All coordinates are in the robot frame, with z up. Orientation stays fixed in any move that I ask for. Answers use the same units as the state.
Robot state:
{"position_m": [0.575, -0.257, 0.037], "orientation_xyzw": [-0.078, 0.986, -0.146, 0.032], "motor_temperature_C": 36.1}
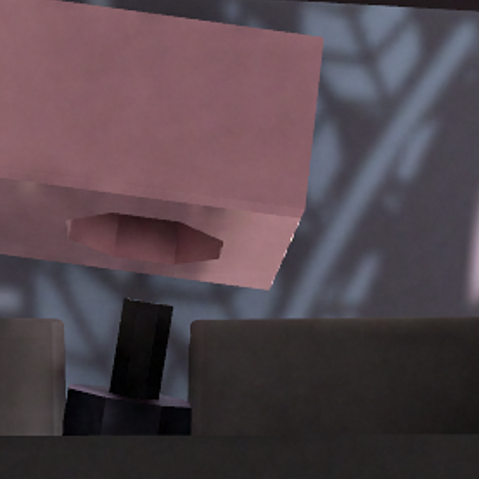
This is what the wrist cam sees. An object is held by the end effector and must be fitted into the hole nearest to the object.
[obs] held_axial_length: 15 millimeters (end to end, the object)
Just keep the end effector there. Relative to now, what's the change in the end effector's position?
[0.000, 0.000, 0.000]
